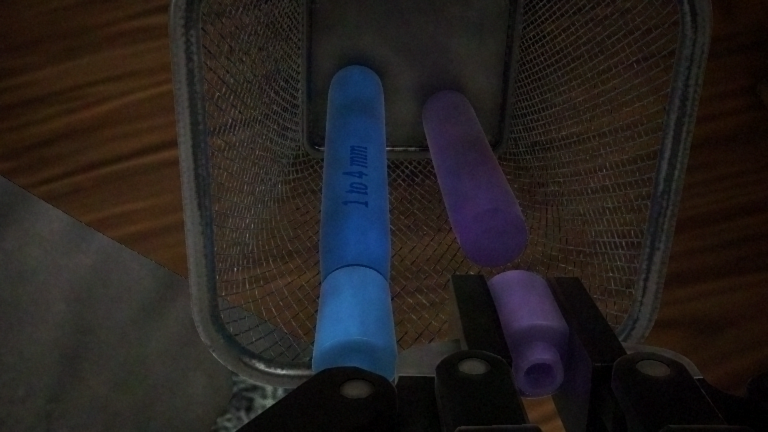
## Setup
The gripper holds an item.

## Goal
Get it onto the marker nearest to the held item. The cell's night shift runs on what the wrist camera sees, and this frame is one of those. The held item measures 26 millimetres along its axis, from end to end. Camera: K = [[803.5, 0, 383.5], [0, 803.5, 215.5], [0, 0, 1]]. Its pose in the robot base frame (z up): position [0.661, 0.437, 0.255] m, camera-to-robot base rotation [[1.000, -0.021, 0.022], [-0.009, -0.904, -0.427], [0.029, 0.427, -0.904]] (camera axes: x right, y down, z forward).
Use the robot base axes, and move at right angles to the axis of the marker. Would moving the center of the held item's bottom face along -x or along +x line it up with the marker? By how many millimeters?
-x, 2 mm
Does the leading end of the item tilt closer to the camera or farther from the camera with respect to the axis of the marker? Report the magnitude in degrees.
Closer, 1°
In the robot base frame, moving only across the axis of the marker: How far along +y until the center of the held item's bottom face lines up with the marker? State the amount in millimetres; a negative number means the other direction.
6
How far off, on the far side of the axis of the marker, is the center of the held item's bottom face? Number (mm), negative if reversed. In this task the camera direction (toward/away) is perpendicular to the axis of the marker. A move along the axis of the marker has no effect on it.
6
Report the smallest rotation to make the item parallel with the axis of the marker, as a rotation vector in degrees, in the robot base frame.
[-1, 0, 0]
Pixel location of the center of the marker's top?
(494, 238)
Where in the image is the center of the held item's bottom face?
(514, 300)
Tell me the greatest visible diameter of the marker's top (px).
69 px
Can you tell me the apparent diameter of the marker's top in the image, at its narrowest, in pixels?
60 px
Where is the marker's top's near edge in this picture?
(484, 208)
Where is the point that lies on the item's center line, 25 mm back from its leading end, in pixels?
(537, 374)
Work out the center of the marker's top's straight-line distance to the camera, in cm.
18.5 cm
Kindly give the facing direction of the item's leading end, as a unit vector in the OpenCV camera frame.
[-0.02, -0.44, 0.90]
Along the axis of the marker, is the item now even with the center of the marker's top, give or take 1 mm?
No
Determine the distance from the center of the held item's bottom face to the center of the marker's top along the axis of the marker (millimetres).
18 mm
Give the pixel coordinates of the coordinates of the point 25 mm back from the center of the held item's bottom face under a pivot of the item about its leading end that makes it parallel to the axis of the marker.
(538, 372)
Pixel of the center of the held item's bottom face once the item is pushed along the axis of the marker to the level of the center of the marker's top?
(500, 259)
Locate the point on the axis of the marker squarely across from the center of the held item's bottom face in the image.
(507, 277)
